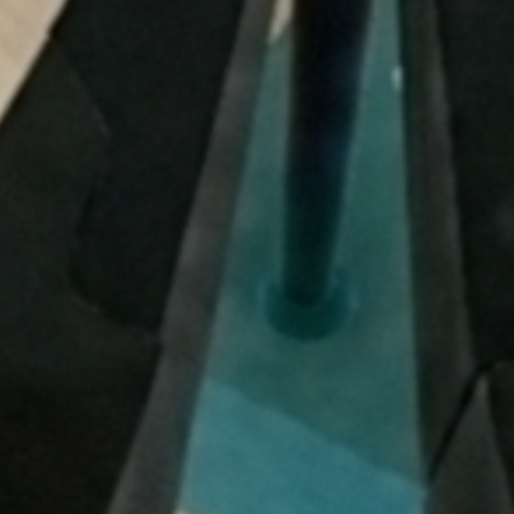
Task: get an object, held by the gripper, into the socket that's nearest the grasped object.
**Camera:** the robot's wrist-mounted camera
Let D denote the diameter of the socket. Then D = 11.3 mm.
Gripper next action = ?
It's lined up and straight, so slide it straight in.
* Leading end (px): (304, 288)
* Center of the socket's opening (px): (307, 297)
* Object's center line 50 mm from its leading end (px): (329, 41)
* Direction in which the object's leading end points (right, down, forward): [-0.10, 0.58, 0.81]
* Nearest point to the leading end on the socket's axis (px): (308, 286)
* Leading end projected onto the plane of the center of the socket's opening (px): (304, 299)
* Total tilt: 1°
